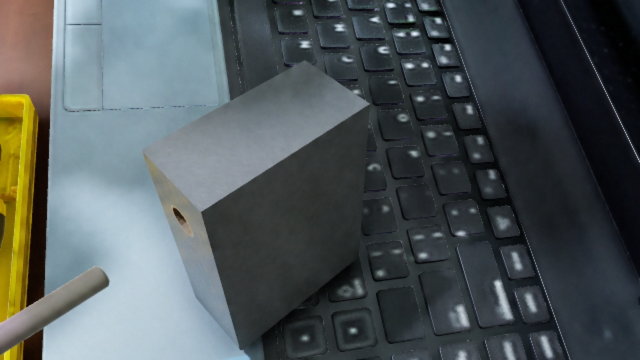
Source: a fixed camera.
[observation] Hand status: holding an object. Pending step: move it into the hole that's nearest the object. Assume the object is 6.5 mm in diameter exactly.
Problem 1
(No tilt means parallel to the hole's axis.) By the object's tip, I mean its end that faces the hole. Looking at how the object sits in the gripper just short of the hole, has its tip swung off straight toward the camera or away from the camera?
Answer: Its tip has swung 5° away from the camera.
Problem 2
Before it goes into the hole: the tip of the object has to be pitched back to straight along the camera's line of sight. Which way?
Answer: Toward the lens
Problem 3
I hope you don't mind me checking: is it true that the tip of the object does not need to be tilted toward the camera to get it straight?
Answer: No
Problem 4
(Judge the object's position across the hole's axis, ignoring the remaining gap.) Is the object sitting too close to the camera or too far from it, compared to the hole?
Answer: Too far
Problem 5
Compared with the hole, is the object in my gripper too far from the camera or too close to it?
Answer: It's too far from the camera.
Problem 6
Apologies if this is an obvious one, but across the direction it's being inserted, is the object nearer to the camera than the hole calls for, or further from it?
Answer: further
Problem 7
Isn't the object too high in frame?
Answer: No
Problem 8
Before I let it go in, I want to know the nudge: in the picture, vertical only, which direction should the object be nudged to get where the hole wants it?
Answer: Up
